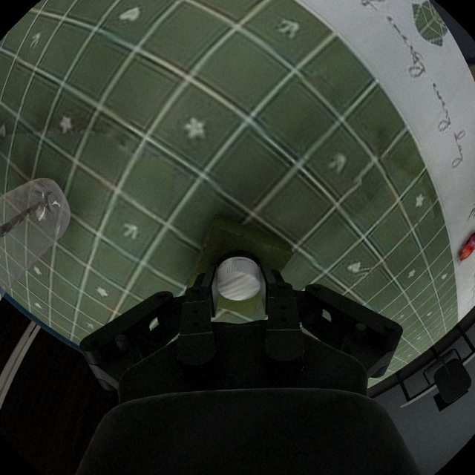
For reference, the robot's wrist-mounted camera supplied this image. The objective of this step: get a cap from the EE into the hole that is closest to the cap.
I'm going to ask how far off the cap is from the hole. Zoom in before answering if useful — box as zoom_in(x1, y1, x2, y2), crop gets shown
zoom_in(190, 210, 290, 310)
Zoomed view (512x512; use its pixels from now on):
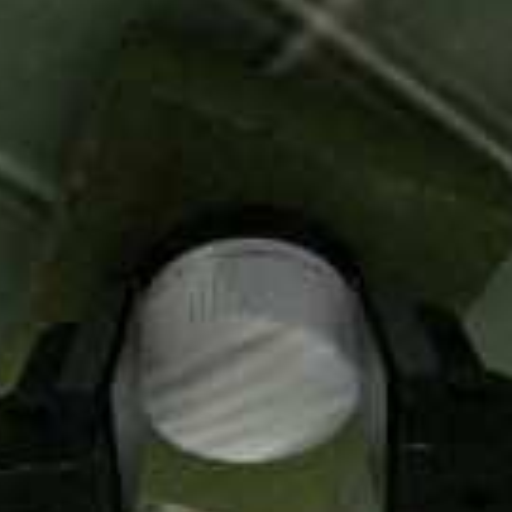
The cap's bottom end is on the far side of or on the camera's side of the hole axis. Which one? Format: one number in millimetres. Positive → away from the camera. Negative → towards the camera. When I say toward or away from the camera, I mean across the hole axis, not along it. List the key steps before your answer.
Leading end at (247, 316), hole at (247, 300)
Gap along the axis ≈ 4.0 mm
Pushed straight in, it lands at (246, 299)
Its miss has a component of 0.8 px towards the camera
Scale that way ≈ 5.1 px/mm
Offset = 0.8 / 5.1 = 0.2 mm
So: -0.2
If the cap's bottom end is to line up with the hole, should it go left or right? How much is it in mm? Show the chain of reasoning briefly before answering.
Leading end at (247, 316), hole at (247, 300)
Gap along the axis ≈ 4.0 mm
Pushed straight in, it lands at (246, 299)
Its miss has a component of 1.1 px left
Scale that way ≈ 6.59 px/mm
Offset = 1.1 / 6.59 = 0.2 mm
So: Right, 0.2 mm
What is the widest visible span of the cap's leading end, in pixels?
210 px
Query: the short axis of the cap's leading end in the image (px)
149 px
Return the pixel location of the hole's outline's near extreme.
(242, 204)
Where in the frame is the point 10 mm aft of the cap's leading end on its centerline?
(249, 366)
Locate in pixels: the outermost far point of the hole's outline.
(252, 384)
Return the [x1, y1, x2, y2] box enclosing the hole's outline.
[132, 205, 363, 384]
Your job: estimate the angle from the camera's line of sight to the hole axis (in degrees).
39 deg
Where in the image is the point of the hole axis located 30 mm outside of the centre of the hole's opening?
(255, 444)
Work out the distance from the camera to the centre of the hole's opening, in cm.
16.5 cm
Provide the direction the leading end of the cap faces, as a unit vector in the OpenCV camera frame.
[-0.03, -0.58, 0.81]
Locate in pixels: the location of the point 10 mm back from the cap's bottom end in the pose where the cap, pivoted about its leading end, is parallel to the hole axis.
(250, 361)
